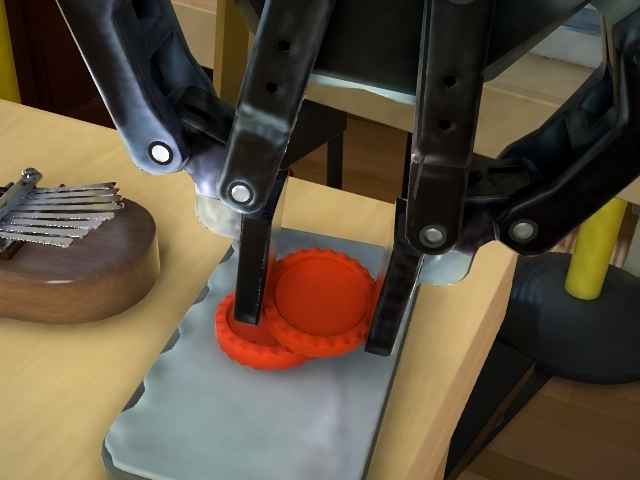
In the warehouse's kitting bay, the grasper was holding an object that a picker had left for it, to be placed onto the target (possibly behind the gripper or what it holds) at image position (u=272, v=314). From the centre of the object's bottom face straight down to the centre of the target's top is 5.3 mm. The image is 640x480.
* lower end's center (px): [318, 307]
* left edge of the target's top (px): [214, 313]
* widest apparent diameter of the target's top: 115 px
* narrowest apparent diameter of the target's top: 73 px
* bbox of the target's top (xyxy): [214, 279, 329, 352]
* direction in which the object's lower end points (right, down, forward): [-0.12, 0.61, 0.78]
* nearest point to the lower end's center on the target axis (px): [272, 299]
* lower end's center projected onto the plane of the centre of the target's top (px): [318, 322]
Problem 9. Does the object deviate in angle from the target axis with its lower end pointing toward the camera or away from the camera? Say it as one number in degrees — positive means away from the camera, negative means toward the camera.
18
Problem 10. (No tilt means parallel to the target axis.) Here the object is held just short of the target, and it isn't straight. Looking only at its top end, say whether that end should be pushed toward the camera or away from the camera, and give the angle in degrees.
Away from the camera, 18°
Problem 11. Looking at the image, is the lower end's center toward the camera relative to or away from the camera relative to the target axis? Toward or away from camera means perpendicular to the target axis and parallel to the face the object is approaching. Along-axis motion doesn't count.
toward
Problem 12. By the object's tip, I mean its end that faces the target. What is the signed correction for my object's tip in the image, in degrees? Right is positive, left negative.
5°
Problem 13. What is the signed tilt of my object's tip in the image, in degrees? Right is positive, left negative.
-5°
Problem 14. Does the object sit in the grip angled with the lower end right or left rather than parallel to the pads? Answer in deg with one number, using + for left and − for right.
0
